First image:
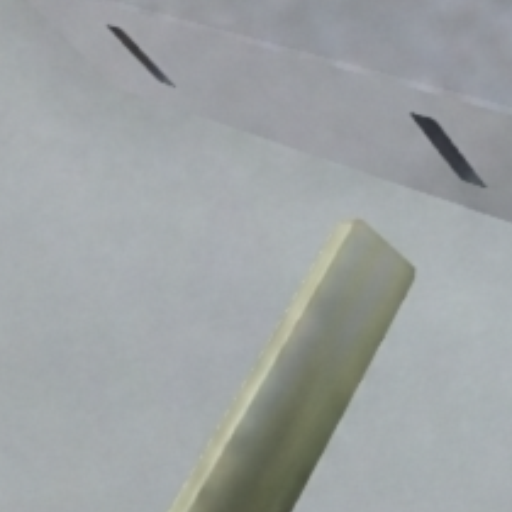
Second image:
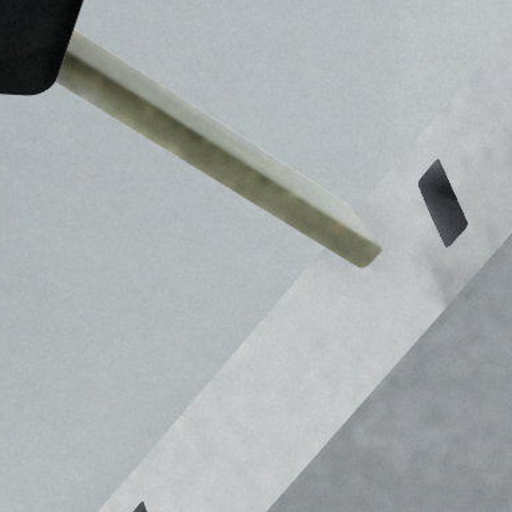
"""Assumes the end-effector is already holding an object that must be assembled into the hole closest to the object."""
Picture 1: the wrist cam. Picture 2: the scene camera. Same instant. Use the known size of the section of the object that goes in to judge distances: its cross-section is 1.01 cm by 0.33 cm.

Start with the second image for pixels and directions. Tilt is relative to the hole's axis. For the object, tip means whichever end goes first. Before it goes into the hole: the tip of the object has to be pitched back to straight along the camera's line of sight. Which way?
Toward the lens
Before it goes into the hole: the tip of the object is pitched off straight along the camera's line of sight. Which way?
Away from the lens
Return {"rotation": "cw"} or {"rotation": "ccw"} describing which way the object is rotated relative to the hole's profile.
{"rotation": "ccw"}
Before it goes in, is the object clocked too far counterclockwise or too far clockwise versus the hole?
counterclockwise
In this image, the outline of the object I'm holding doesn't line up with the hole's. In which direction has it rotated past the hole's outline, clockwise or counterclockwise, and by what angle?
Counterclockwise, 11°.
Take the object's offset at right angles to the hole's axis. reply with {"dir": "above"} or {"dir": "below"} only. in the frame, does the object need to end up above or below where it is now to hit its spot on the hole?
{"dir": "above"}
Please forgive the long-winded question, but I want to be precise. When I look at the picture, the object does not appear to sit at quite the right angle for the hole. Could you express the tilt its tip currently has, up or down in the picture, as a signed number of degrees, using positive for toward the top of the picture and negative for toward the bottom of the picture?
-9°
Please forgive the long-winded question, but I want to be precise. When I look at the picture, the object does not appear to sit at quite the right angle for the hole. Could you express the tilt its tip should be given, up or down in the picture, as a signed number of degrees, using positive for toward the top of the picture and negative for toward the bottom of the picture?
+9°
